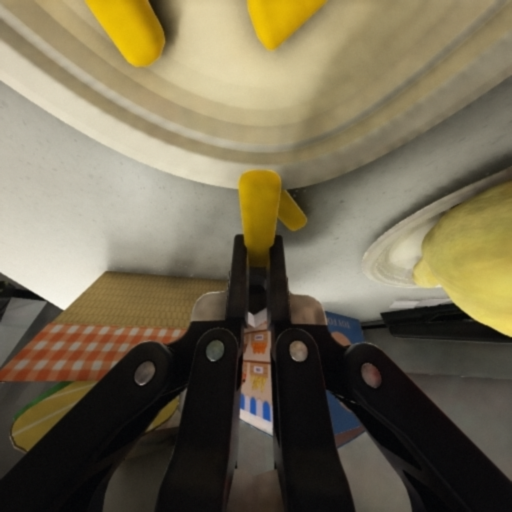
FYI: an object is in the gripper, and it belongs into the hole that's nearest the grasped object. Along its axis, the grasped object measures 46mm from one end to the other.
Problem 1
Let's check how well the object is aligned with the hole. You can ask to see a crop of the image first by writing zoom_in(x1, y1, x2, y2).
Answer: zoom_in(210, 160, 360, 310)
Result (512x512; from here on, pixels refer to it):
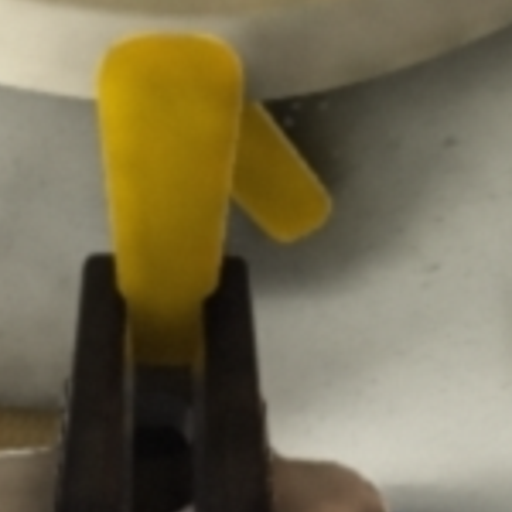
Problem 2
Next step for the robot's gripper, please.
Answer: Shift the object 3 mm left and 8 mm closer to the camera. Then slide it straight in.
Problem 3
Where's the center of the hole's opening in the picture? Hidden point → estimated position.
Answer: (149, 424)
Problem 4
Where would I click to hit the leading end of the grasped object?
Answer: (166, 346)
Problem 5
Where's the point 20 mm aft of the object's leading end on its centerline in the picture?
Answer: (168, 259)
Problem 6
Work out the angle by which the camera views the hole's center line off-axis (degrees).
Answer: 22
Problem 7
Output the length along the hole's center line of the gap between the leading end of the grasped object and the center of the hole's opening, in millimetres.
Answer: 11
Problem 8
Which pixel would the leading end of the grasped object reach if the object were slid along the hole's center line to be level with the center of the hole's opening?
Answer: (166, 378)
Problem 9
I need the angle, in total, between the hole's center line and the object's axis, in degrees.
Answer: 1
